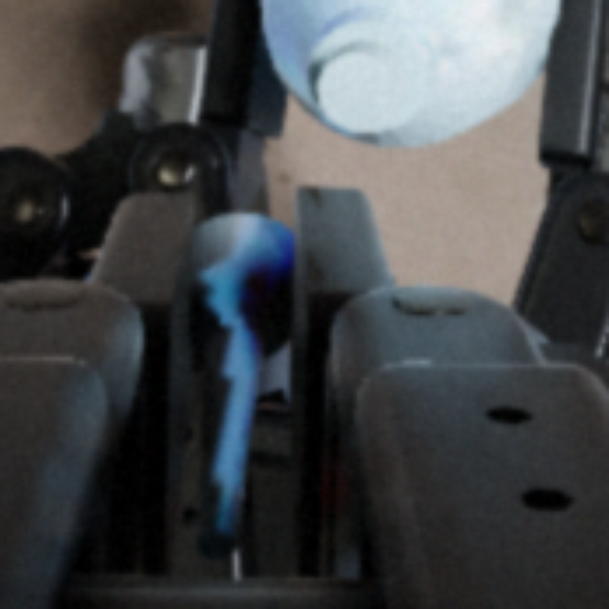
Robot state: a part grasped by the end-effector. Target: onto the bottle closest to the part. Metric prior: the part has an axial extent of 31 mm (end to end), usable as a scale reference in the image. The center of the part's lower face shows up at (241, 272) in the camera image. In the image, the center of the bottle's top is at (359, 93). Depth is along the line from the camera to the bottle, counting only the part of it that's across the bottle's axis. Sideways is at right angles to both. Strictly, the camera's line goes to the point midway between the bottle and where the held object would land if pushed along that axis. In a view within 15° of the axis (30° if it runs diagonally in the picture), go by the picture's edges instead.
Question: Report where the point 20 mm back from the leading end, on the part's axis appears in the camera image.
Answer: (225, 428)
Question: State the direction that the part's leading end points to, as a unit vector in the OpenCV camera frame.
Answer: [0.01, -0.41, 0.91]
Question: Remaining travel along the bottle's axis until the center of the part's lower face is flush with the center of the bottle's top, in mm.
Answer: 24.9 mm
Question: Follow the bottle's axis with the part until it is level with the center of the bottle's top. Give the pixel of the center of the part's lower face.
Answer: (304, 158)
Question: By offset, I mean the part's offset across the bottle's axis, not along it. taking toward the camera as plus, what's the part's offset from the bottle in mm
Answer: -9.7 mm
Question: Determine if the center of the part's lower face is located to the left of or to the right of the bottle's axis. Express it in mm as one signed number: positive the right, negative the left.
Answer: -1.8
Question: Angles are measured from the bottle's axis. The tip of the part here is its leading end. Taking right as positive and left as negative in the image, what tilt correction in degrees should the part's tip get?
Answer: 14.0°
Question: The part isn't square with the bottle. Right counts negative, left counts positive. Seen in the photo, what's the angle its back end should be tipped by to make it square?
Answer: 14.0°
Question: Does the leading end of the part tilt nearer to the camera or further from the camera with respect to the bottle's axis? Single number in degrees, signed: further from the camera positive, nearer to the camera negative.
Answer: -2.8
